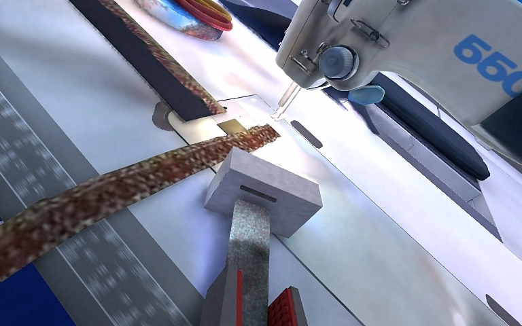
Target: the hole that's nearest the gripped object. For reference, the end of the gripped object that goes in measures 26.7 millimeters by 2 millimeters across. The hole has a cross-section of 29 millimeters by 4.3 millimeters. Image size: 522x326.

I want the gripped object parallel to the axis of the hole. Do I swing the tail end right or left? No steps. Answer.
Right
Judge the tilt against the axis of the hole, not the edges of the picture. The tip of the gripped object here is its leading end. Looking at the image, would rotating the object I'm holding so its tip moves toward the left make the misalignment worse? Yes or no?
No
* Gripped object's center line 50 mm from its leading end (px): (246, 274)
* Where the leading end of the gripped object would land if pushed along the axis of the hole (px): (253, 199)
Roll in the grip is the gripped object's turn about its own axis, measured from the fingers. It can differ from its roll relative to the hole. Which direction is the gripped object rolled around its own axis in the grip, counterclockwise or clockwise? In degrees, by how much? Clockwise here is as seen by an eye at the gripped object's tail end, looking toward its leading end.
Counterclockwise, 6°
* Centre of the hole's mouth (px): (258, 194)
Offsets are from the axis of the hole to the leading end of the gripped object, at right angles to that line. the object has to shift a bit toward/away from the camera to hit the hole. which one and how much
toward, 5.5 mm
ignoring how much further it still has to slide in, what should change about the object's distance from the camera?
make it closer
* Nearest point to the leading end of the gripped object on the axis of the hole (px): (258, 198)
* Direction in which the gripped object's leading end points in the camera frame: [0.05, -0.67, 0.74]
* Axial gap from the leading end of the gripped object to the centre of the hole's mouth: 4.5 mm
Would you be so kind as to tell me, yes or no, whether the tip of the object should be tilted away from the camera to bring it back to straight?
Yes
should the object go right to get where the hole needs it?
yes
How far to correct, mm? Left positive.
-3.6 mm
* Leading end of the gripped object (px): (253, 204)
